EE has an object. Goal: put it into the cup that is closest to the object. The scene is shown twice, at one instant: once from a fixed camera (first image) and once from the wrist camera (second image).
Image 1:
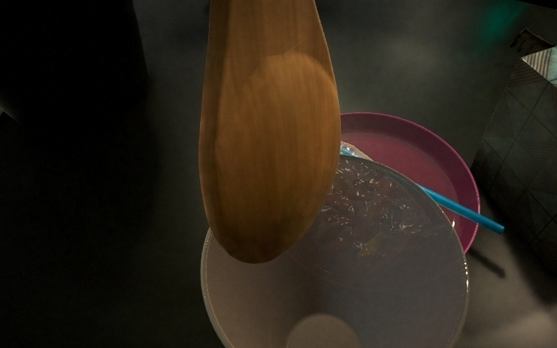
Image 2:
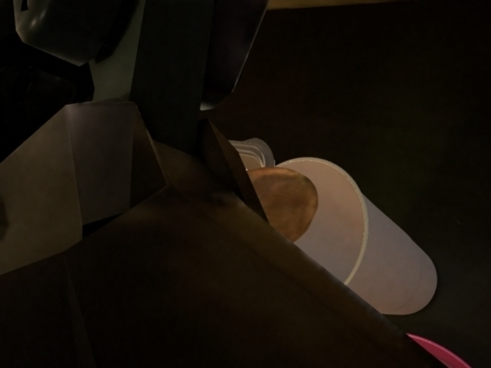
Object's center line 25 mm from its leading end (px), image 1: x=274, y=198

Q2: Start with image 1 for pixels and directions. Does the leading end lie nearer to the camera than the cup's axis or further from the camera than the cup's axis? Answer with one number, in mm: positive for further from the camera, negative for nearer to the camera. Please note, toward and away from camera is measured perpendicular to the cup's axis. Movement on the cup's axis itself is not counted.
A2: -0.1
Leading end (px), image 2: x=309, y=216
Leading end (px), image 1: x=281, y=247
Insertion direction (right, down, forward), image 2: [0.61, 0.30, 0.74]
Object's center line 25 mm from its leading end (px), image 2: x=289, y=213
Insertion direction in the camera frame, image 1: [0.08, 0.59, 0.80]
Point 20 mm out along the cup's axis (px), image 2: x=274, y=223
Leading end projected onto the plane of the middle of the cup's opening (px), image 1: x=282, y=256

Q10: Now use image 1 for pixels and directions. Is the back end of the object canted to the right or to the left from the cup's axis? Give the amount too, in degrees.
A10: Left, 1°

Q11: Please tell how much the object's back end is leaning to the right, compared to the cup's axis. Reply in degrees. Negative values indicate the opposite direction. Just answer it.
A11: -1
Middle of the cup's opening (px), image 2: x=293, y=231
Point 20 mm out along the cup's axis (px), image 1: x=330, y=228
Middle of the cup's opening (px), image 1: x=329, y=254
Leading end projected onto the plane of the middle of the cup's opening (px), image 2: x=316, y=220

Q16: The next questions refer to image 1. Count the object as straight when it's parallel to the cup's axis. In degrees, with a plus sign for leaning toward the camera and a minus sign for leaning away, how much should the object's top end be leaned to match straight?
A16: +12°

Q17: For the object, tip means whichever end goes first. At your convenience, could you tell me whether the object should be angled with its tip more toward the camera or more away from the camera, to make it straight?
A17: Away

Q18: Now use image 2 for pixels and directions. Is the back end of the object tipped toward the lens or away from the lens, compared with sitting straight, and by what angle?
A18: Toward the lens, 9°
